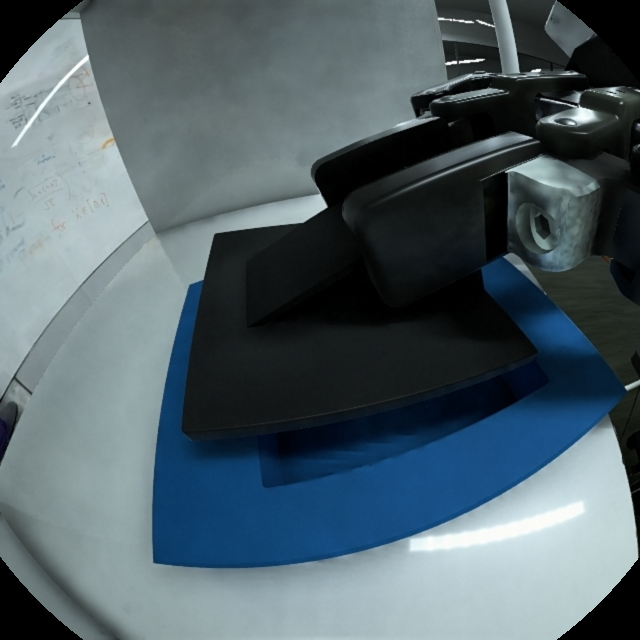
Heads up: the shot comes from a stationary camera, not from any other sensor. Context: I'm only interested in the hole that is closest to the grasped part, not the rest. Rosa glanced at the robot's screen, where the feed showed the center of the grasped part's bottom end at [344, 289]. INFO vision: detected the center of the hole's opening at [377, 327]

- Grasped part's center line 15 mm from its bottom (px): [347, 232]
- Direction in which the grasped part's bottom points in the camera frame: [0.00, 0.72, 0.69]
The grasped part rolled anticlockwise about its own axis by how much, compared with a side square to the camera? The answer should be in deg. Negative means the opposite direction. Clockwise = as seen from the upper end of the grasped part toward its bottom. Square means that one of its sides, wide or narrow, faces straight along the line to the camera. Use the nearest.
18.1
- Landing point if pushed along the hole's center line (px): [350, 325]
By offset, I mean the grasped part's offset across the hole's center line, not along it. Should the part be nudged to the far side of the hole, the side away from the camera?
No
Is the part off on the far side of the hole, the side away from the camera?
Yes
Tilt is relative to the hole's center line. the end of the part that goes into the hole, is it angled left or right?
left
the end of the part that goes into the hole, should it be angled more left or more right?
right
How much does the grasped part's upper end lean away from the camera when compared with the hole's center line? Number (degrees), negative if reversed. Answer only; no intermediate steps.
1.0
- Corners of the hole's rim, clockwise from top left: [250, 290], [428, 243], [550, 381], [262, 488]
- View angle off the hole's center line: 43.4°
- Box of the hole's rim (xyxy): [250, 243, 550, 488]
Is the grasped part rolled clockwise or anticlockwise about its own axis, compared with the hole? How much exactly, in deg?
0.1° anticlockwise
